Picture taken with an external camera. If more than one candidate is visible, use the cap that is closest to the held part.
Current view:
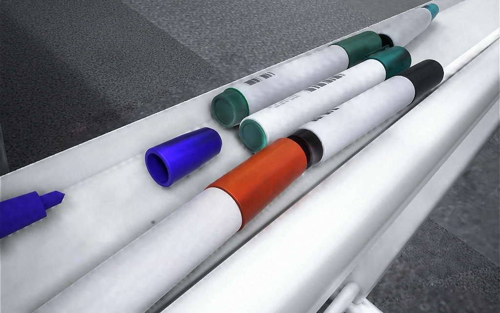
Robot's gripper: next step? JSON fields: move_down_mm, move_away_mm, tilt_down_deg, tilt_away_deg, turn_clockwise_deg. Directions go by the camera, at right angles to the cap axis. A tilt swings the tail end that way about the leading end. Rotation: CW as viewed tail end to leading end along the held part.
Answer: {"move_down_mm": 6.0, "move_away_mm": 4.0, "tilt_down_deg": 4, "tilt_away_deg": -7, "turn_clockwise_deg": 0}
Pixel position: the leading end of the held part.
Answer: (65, 194)
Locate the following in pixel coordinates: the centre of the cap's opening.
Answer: (157, 168)
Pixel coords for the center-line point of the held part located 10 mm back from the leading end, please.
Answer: (29, 208)
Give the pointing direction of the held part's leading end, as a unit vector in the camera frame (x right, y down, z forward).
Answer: [0.76, -0.35, 0.56]
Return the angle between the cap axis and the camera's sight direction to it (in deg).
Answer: 61 degrees
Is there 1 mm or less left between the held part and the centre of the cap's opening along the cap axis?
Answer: No
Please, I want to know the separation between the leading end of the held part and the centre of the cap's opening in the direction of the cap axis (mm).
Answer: 33.3 mm
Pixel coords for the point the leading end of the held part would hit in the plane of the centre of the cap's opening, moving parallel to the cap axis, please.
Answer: (154, 150)
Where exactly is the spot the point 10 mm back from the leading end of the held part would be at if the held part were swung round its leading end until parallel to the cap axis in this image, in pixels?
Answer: (31, 210)
